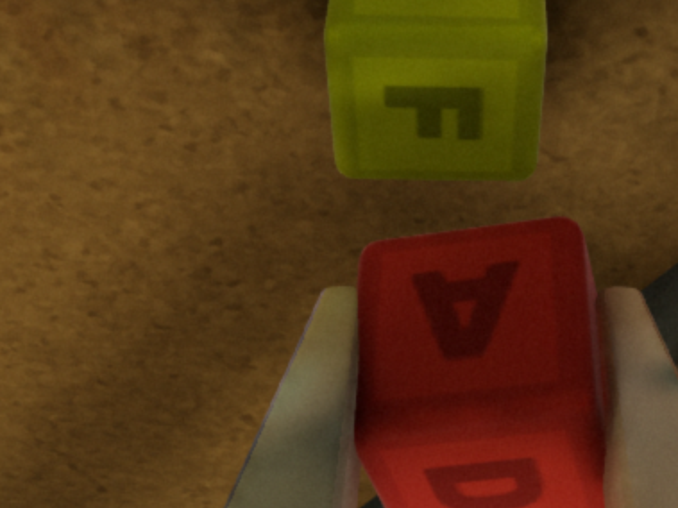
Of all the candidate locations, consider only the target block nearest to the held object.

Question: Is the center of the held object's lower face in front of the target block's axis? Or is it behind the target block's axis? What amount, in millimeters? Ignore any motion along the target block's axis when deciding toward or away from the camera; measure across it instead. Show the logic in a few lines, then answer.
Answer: Leading end at (488,286), target block at (435,117)
Gap along the axis ≈ 18.7 mm
Pushed straight on, it lands at (488,198)
Its miss has a component of 79.6 px away from the viewer
Scale that way ≈ 4.15 px/mm
Offset = 79.6 / 4.15 = 19.2 mm
=> behind, 19.2 mm
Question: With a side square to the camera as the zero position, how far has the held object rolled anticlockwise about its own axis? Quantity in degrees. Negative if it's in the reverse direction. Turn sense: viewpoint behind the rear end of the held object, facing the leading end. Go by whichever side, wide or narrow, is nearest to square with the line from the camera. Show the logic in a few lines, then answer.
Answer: Across its leading end, its midline runs from (387,299) to (590,274)
Square to the camera, that would run from (384,287) to (591,286)
So it's rolled about 11° anticlockwise
=> +11
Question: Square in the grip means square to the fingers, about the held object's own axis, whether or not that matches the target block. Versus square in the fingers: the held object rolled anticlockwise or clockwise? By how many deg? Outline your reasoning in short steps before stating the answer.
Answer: Across its leading end, its midline runs from (387,299) to (590,274)
Square in the fingers, that would run from (384,286) to (591,287)
So it's rolled about 12° anticlockwise
=> anticlockwise, 12 degrees
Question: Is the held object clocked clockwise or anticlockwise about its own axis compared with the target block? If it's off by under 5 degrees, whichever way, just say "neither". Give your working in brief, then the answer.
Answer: Across its leading end, its midline runs from (387,299) to (590,274)
Matched to the target block, that would run from (384,285) to (591,287)
So it's rolled about 13° anticlockwise
=> anticlockwise
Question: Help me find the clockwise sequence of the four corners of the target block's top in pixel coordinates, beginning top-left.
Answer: (327,39), (541,43), (531,186), (339,183)
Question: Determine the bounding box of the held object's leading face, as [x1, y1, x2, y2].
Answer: [360, 206, 604, 356]
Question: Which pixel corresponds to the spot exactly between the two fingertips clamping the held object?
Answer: (480,325)
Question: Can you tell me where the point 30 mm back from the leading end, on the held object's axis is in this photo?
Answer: (489,458)
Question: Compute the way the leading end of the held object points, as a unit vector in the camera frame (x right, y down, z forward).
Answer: [-0.01, -0.69, 0.72]
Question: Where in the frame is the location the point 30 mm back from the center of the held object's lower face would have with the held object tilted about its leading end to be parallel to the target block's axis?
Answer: (487,458)
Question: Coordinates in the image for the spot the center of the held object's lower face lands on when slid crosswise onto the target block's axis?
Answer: (431,206)
